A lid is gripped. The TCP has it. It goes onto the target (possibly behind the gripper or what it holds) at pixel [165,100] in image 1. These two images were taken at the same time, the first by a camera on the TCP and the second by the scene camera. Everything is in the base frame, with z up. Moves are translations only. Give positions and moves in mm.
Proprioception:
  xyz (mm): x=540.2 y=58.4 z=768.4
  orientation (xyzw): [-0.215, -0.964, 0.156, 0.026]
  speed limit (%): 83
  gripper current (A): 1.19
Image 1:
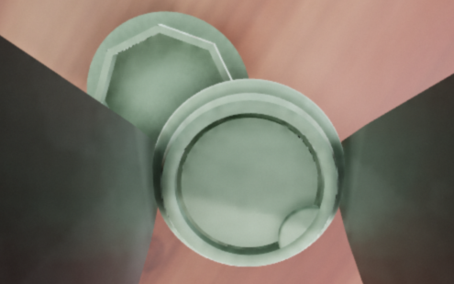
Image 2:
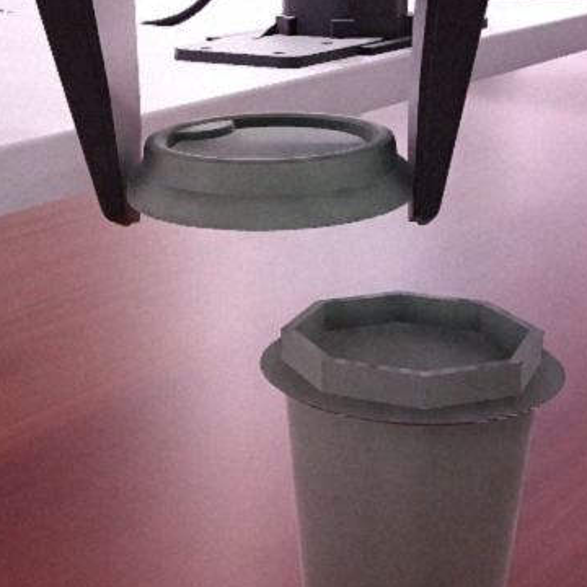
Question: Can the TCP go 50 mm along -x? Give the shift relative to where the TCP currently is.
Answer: x=-50.0 y=0.0 z=0.0
